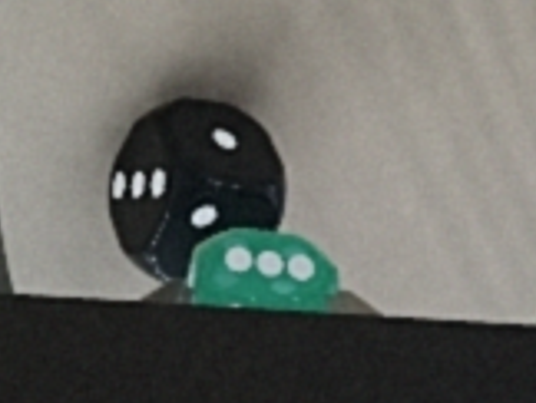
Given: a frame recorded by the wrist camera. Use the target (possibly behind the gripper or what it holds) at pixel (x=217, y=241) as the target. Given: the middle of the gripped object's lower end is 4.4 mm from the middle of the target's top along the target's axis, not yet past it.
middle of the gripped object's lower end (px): [259, 265]
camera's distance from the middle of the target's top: 17.1 cm
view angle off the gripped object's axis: 58.0°
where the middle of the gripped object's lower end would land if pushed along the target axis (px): [245, 232]

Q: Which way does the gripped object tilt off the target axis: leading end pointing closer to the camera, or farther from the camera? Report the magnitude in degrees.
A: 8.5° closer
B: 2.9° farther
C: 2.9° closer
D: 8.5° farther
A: C

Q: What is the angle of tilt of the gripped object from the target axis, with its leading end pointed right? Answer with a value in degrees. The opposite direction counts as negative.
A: +23.6

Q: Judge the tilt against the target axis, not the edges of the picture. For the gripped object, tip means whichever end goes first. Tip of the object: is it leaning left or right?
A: Right.
